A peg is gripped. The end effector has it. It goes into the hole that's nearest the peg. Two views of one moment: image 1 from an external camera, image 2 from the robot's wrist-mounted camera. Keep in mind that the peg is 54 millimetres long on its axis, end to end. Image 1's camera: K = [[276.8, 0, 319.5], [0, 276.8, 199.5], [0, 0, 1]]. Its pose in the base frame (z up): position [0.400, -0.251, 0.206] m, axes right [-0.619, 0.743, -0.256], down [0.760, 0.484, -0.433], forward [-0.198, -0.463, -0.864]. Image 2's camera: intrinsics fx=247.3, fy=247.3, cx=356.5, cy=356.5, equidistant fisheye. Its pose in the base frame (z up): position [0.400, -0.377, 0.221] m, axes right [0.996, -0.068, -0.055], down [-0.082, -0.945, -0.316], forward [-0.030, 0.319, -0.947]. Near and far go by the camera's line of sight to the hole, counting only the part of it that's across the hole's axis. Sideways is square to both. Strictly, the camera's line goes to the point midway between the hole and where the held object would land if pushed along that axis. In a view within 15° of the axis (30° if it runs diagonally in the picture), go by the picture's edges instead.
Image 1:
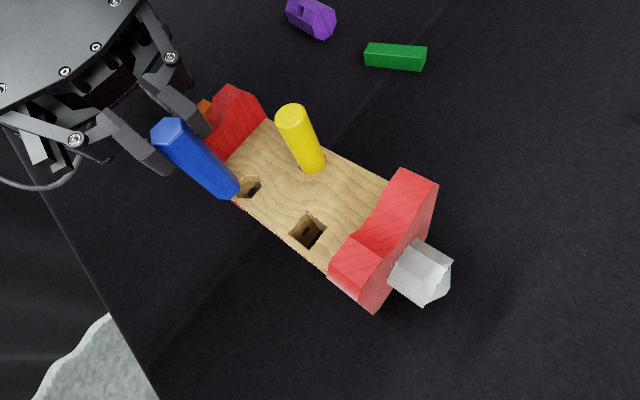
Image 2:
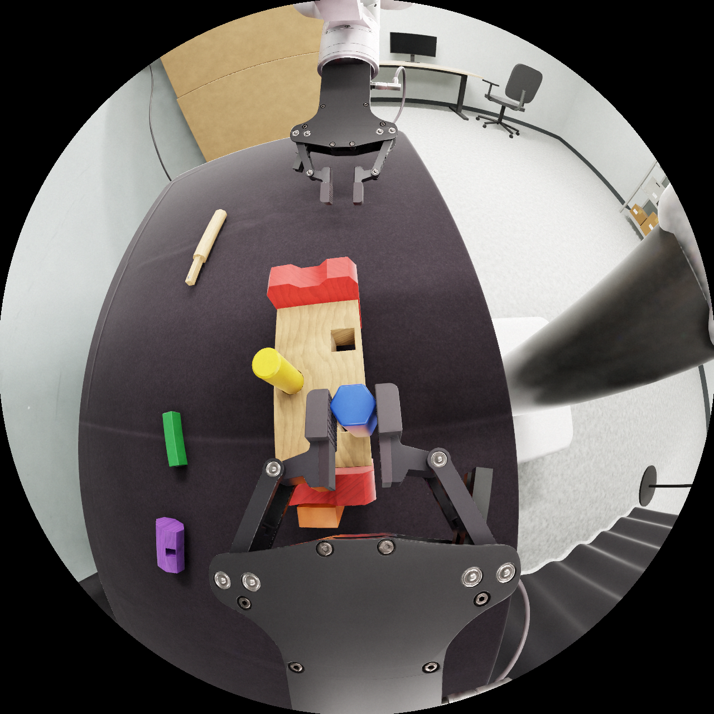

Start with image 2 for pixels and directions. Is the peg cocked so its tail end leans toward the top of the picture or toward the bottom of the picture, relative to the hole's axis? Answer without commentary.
up

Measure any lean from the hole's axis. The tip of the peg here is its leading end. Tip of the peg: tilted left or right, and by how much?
Right by 1.6°

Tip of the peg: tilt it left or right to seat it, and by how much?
Left by 1.6°

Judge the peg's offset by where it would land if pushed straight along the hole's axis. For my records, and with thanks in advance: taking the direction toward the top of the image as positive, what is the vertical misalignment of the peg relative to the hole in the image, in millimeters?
-3.6 mm
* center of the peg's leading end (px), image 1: (228, 188)
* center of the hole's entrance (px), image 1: (247, 186)
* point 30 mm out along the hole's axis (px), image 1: (219, 159)
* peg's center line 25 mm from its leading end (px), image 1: (204, 166)
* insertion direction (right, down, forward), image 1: [0.26, 0.43, 0.86]
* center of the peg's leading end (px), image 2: (362, 423)
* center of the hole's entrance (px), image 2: (347, 418)
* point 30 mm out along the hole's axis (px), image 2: (342, 413)
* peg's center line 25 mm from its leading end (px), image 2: (358, 417)
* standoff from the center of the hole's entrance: 7.0 mm
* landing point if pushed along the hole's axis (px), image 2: (362, 424)
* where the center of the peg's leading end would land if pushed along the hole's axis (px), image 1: (234, 193)
